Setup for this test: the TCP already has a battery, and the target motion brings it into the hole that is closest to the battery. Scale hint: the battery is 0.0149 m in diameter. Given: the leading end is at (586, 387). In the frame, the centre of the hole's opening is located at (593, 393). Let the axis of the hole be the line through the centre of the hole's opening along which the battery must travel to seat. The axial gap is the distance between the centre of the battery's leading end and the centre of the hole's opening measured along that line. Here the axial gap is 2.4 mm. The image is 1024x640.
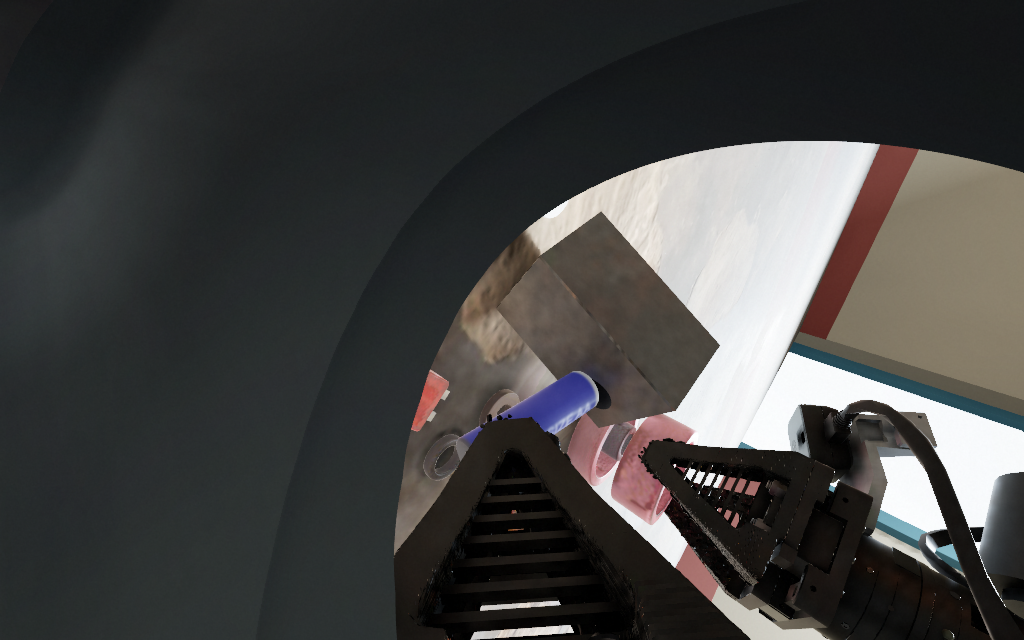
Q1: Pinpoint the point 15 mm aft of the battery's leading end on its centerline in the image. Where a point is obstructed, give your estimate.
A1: (558, 404)
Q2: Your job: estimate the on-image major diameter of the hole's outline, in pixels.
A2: 42
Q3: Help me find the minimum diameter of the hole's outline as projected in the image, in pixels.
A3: 21
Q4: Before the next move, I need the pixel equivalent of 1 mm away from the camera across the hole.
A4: 1.4
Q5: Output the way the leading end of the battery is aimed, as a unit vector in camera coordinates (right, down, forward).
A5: [0.77, -0.33, 0.55]
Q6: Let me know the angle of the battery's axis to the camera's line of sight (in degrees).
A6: 52
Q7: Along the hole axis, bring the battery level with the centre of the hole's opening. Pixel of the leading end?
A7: (590, 383)
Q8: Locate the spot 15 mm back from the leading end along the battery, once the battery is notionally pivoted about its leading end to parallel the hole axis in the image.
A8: (562, 413)
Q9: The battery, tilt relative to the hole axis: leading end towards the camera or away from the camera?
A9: away
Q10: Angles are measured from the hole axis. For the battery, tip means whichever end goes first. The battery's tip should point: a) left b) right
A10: a
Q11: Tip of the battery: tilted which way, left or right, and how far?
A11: 12° to the right
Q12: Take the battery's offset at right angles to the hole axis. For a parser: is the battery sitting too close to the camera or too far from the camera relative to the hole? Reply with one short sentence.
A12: It is too close to the camera.
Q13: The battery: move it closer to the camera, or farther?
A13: Farther
